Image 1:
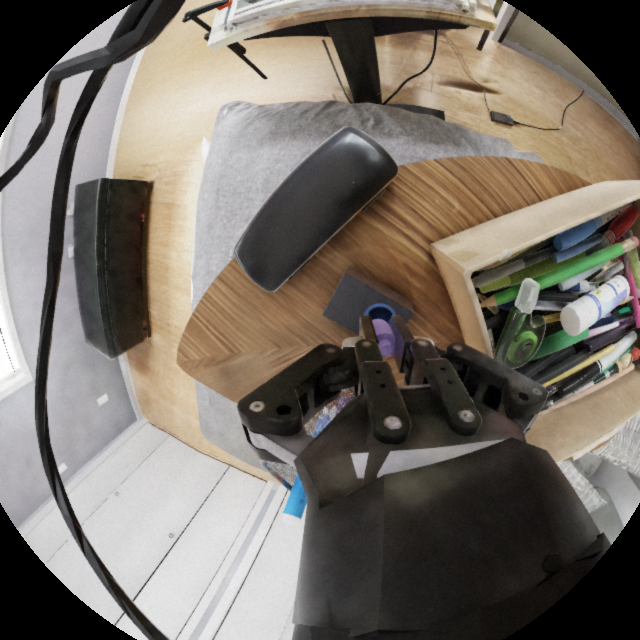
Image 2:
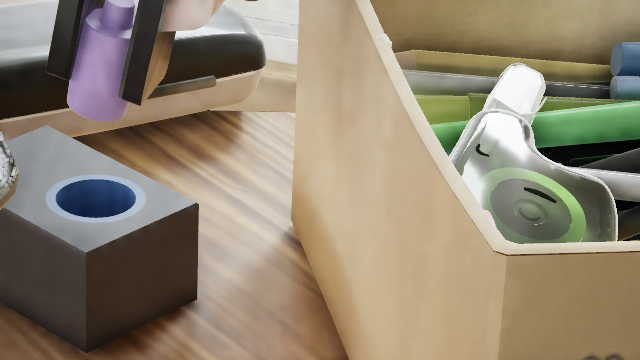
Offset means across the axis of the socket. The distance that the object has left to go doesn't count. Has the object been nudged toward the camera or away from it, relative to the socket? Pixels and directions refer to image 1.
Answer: Toward it
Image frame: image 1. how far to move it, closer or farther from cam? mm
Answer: farther, 3.1 mm
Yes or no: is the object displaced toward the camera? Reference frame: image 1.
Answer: Yes
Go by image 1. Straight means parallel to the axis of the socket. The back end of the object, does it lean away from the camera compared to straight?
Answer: No
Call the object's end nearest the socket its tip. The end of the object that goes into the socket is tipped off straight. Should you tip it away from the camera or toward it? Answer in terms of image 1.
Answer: toward
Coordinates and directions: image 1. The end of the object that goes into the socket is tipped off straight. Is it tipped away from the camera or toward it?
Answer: away
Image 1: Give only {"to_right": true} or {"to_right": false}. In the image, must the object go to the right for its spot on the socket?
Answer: {"to_right": true}
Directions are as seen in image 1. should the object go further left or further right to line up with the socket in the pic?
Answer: further right
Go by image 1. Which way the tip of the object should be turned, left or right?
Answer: It should be turned to the right.
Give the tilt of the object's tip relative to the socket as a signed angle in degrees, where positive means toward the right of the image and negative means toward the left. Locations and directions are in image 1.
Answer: -12°
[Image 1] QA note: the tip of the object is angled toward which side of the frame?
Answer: Left
